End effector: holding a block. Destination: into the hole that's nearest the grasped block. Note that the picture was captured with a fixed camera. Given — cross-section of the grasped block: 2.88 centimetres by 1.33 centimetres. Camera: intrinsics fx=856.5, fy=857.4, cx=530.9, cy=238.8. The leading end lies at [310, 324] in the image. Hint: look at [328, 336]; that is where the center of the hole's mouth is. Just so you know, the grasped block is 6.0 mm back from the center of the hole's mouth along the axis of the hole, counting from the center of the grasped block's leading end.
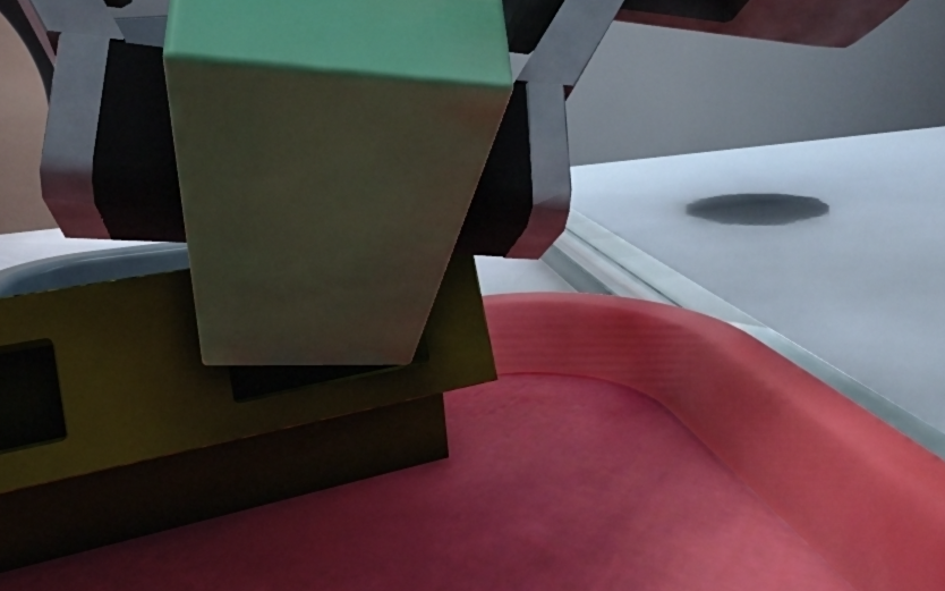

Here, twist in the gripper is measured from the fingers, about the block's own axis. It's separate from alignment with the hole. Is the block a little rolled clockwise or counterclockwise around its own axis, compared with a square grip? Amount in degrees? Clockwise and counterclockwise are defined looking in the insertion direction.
Counterclockwise, 1°

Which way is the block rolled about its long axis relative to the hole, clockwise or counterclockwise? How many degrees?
Clockwise, 12°

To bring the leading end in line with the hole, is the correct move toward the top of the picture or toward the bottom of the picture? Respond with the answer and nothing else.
Down

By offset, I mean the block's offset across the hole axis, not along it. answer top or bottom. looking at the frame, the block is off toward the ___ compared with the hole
top

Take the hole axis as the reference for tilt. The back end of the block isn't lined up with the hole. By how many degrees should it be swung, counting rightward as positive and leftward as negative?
+4°

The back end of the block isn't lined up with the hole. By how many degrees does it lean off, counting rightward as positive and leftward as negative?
-4°

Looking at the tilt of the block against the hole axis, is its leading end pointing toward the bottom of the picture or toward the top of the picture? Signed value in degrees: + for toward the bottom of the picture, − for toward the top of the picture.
22

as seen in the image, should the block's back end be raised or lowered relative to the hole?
it should be lowered.
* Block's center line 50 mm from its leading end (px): [337, 104]
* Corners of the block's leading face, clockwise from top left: [208, 281], [407, 286], [411, 366], [201, 367]
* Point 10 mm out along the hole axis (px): [337, 333]
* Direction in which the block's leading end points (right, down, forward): [-0.26, 0.51, 0.82]
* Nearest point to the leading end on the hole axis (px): [333, 334]
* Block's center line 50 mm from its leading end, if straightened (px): [370, 294]
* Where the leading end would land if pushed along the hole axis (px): [306, 326]
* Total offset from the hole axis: 3.6 mm
